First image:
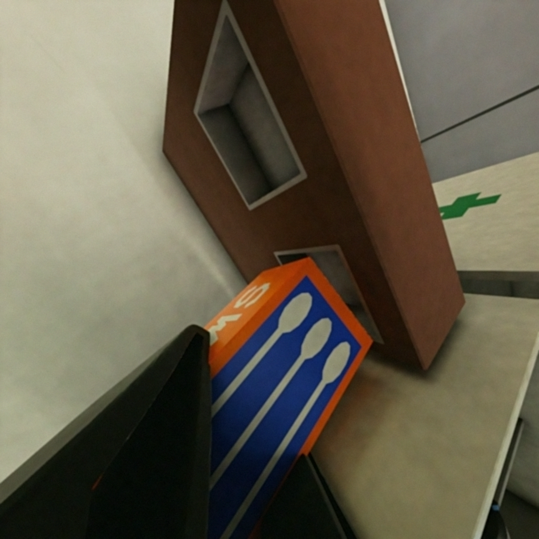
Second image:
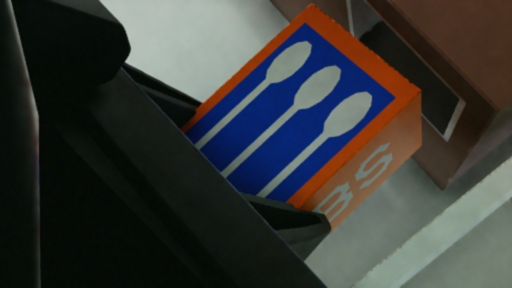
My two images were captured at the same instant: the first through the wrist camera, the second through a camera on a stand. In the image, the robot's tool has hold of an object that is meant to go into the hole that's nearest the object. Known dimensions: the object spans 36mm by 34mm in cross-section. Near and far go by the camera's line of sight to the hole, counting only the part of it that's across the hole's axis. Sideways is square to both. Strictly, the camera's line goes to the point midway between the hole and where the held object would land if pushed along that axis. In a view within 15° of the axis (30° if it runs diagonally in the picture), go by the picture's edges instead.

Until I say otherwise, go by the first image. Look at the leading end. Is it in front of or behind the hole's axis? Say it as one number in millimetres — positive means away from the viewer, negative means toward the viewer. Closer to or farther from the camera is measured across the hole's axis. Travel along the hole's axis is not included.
-3
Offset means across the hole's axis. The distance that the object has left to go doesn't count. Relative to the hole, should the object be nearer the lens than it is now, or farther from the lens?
Farther
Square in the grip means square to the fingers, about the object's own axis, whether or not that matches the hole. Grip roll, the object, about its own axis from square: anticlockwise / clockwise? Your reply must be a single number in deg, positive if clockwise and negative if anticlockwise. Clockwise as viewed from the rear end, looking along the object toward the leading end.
-0.5
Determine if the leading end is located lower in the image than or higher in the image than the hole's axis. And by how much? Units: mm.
1 mm higher
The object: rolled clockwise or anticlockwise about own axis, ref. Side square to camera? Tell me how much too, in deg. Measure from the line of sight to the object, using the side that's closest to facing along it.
27.1 degrees clockwise
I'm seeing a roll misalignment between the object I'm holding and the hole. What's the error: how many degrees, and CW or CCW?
8.5° CCW
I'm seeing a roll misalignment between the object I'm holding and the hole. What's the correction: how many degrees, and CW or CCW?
8.5° CW
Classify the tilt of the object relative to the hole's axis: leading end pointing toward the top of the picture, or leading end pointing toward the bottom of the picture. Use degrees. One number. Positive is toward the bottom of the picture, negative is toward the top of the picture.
-5.9
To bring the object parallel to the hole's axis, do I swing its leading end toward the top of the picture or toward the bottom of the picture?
Down
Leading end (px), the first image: (310, 301)
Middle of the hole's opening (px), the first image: (321, 292)
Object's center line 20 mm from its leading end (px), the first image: (277, 341)
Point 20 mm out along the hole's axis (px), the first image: (288, 324)
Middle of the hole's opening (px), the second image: (399, 66)
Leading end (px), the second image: (369, 76)
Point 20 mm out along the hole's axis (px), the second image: (339, 115)
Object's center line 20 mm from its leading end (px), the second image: (313, 129)
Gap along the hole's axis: 8 mm
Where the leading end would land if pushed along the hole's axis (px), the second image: (394, 57)
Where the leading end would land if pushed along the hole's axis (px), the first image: (323, 288)
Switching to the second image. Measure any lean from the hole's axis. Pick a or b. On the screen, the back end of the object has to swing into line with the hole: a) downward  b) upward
b
